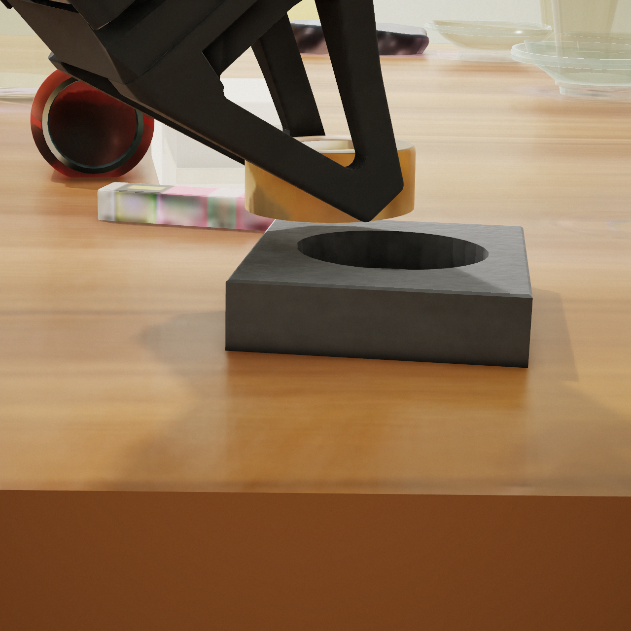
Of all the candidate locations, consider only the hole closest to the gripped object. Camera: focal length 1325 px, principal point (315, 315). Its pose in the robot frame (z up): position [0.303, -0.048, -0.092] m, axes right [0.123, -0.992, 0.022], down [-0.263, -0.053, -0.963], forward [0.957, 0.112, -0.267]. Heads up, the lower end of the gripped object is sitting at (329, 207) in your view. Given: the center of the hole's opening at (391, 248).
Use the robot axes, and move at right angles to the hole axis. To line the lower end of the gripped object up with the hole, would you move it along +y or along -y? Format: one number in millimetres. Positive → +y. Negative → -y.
-18.2

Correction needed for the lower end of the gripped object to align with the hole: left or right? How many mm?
right, 17.3 mm

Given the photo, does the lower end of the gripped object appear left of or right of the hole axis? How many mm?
left, 17.3 mm
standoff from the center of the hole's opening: 8.6 mm

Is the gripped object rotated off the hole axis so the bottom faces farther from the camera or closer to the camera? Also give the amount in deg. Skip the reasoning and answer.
farther, 1 degree
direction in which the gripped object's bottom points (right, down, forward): [0.01, 0.96, 0.28]
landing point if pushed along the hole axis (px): (328, 237)
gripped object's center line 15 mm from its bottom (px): (328, 153)
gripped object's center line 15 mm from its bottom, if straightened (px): (330, 153)

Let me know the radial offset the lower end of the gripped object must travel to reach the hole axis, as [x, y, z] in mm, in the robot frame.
[-9.9, -18.2, 0.0]

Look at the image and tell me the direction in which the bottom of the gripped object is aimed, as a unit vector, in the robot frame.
[0.01, -0.03, -1.00]

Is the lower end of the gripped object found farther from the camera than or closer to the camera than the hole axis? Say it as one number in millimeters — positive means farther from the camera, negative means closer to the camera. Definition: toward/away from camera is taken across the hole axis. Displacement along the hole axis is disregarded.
+11.4

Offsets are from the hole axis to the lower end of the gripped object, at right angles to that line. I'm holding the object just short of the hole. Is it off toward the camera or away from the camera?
It's off away from the camera.
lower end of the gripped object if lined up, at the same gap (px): (392, 217)

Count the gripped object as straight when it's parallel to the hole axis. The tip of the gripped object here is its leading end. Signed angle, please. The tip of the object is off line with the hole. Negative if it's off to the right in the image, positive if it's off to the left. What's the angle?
-2°

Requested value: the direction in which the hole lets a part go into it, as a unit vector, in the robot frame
[0.00, 0.00, -1.00]
